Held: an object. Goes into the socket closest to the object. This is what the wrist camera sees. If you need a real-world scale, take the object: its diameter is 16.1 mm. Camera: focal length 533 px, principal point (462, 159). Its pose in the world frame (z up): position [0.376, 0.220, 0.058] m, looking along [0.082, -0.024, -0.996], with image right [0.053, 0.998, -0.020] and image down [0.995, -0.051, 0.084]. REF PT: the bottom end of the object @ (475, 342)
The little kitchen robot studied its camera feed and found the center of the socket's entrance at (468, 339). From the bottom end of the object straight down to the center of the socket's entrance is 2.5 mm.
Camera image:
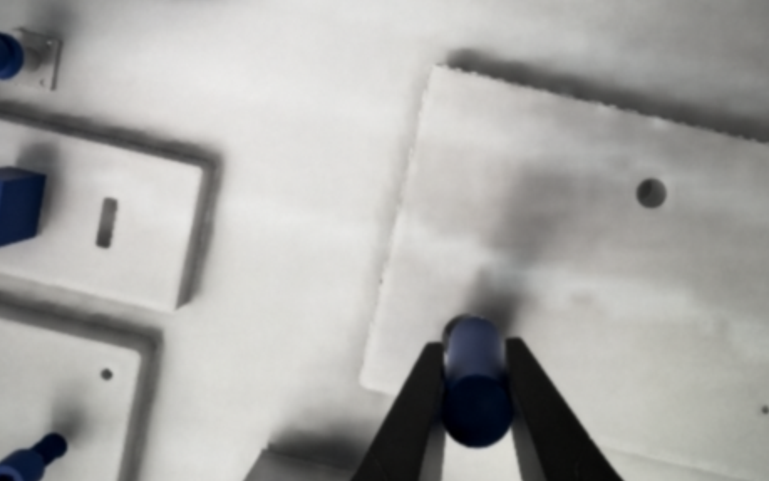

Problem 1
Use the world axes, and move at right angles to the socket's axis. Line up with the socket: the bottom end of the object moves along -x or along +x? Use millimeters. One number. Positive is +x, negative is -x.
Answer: 0
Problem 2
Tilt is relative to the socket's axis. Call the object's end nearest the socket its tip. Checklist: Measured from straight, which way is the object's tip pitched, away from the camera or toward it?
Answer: The tip is pitched 7° away from the camera.
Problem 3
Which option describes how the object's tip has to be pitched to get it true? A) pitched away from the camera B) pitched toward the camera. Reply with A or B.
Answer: B
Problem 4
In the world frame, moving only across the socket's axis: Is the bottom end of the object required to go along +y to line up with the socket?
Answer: no
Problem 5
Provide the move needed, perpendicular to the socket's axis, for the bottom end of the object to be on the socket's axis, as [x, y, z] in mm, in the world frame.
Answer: [0.1, -2.0, 0.0]
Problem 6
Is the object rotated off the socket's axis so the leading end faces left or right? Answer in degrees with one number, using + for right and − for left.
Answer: 0
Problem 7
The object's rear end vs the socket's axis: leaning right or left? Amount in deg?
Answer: 0°
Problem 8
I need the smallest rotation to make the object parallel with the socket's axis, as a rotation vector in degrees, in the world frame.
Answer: [1, 7, 0]
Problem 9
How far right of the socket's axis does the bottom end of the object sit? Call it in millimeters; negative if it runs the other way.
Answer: 2
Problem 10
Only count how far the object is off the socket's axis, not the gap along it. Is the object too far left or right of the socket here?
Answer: right
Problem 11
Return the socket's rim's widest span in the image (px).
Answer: 53 px
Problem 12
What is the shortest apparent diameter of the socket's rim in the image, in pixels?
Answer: 51 px
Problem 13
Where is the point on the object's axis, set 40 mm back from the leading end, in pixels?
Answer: (476, 395)
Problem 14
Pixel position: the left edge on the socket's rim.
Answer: (442, 339)
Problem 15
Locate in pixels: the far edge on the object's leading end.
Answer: (475, 368)
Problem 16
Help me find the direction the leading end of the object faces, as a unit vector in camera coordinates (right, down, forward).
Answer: [0.02, 0.03, 1.00]
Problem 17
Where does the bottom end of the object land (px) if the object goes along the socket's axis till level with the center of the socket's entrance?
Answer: (475, 339)
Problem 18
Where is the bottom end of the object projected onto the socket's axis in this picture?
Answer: (468, 343)
